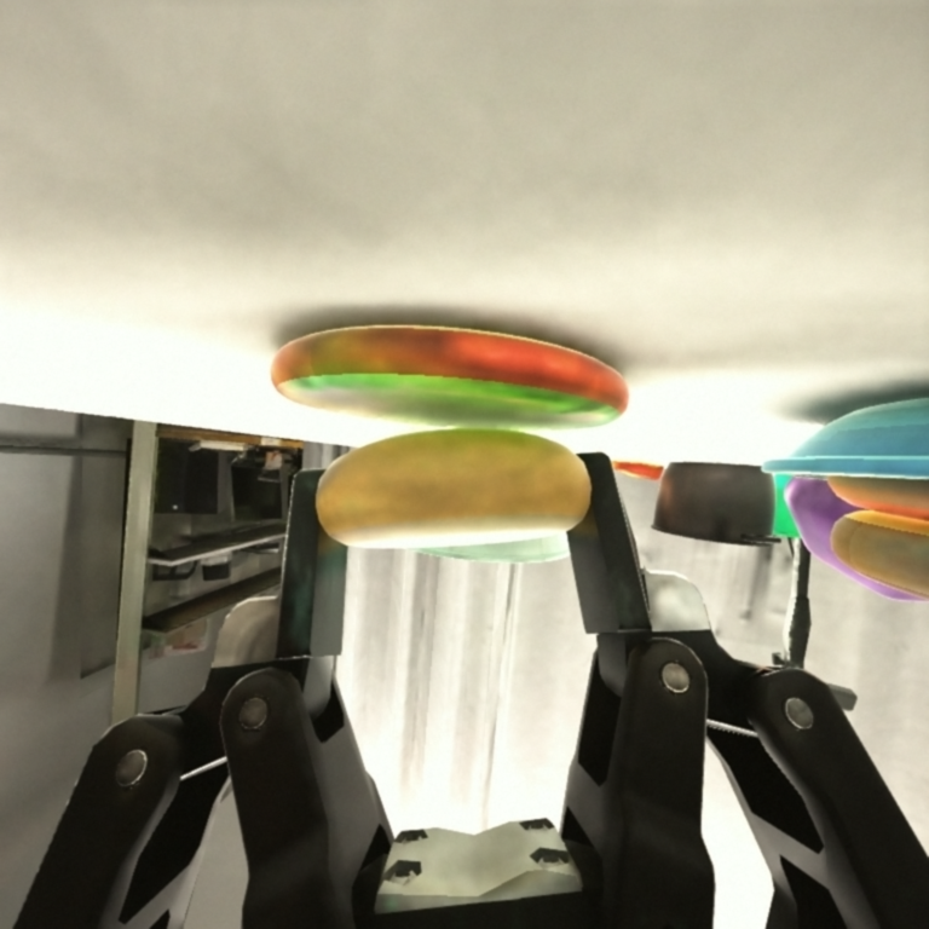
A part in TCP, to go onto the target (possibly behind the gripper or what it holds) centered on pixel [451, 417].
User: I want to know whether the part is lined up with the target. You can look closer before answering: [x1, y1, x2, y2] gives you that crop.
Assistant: [160, 290, 720, 850]
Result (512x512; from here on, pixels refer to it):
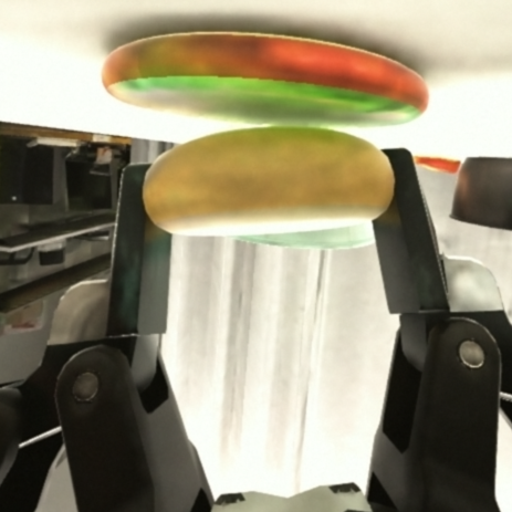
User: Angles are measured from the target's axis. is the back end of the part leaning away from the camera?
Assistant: no
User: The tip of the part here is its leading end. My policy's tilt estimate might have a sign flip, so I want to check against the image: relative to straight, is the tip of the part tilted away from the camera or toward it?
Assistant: The tip is tilted away from the camera.
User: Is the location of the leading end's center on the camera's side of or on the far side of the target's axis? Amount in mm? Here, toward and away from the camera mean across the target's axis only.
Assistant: Can't tell exactly from this view: probably between 1.0 mm to the camera's side and 9.0 mm to the far side. A closer look or another angle would help.
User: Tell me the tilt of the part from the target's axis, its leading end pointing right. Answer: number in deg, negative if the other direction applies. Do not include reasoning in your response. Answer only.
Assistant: -7
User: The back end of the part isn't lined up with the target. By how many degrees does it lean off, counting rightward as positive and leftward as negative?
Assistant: +7°
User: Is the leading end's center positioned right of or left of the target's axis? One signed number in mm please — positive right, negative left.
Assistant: 1.2
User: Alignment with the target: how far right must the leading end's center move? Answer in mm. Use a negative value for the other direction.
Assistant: -1.2
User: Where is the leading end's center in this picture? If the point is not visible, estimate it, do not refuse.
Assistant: (269, 156)
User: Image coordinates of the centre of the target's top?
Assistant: (267, 116)
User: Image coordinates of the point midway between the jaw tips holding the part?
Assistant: (269, 157)
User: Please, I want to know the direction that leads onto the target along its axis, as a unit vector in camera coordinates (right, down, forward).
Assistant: [0.07, -1.00, 0.00]
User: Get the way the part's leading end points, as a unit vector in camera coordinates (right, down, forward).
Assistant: [-0.07, -0.97, 0.23]
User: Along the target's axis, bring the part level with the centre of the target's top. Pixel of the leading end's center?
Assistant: (271, 119)
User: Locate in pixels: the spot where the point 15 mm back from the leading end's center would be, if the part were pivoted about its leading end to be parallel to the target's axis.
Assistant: (264, 212)
